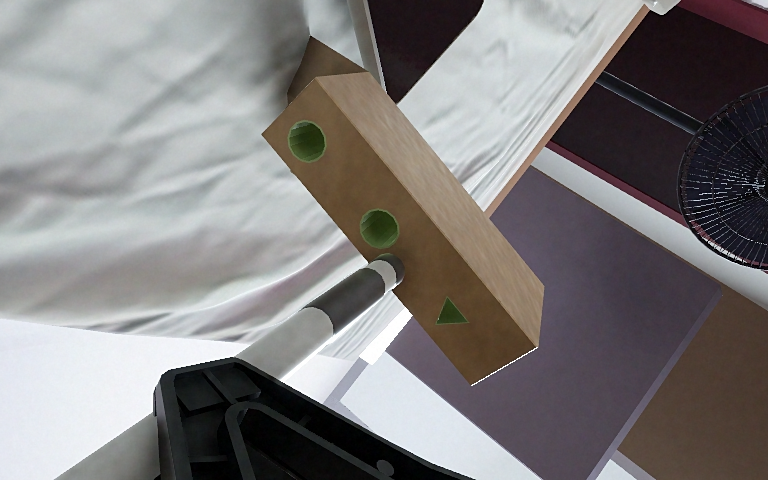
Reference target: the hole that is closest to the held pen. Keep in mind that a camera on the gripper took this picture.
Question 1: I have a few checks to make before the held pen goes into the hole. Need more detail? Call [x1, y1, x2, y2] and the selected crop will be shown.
[300, 160, 470, 330]
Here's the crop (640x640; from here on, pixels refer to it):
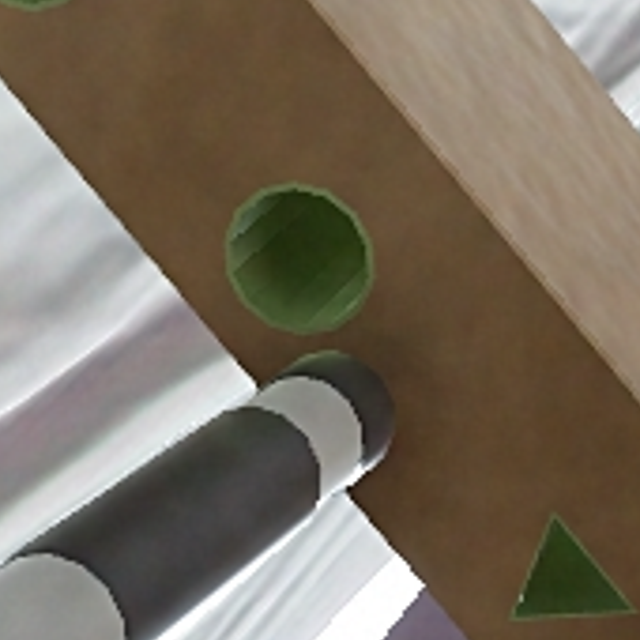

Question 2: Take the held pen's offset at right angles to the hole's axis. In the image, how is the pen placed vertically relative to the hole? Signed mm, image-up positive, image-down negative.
-10 mm

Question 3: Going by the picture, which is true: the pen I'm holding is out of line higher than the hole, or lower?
lower

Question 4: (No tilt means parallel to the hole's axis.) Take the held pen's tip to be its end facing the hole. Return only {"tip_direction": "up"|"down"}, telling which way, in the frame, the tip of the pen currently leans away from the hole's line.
{"tip_direction": "down"}

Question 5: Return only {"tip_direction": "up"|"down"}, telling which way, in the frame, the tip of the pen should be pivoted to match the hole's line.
{"tip_direction": "up"}

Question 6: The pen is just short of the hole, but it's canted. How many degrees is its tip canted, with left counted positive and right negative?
-3°

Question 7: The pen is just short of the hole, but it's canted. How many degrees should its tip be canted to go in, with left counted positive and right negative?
+3°

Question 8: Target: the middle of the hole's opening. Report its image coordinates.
[298, 259]

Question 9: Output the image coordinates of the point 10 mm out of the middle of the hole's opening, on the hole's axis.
[257, 298]

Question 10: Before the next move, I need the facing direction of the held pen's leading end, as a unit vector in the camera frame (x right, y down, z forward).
[0.35, -0.22, 0.91]

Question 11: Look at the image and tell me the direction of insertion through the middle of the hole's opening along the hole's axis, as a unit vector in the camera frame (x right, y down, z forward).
[0.30, -0.31, 0.90]

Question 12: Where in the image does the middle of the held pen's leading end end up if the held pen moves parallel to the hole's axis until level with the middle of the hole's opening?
[358, 385]
